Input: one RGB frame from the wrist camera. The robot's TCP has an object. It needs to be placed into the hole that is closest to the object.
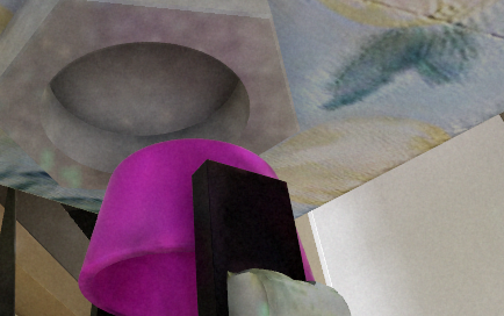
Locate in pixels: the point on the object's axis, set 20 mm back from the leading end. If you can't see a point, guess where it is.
(193, 243)

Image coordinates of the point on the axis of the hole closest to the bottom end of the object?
(145, 147)

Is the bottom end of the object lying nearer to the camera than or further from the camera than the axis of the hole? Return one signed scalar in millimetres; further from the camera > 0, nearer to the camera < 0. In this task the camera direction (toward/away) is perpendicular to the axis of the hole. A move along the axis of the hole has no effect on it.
18.7

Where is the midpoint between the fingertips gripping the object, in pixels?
(175, 219)

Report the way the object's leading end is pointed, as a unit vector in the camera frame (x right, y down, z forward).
[0.06, -0.77, 0.64]

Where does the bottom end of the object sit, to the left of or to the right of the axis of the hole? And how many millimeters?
Right, 12.8 mm

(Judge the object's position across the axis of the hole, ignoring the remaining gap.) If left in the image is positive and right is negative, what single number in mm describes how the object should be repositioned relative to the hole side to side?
+12.8 mm

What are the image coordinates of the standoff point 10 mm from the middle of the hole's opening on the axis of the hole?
(145, 149)

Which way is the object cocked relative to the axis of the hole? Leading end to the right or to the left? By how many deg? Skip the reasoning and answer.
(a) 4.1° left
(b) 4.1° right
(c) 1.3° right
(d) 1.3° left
b

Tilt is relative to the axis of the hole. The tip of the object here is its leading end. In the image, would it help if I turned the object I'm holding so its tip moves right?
No

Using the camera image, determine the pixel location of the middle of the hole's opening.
(144, 120)

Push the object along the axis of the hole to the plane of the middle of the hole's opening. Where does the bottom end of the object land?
(190, 155)

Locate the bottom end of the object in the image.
(192, 181)

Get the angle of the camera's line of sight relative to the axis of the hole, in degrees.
51.0°

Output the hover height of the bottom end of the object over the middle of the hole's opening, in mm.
9.5 mm
